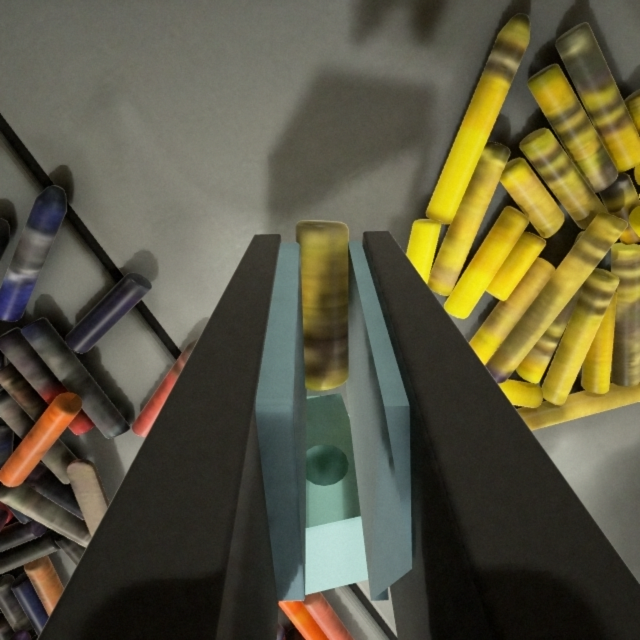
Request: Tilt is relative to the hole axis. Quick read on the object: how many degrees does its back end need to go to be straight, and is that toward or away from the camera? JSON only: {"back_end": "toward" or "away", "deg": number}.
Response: {"back_end": "toward", "deg": 21}
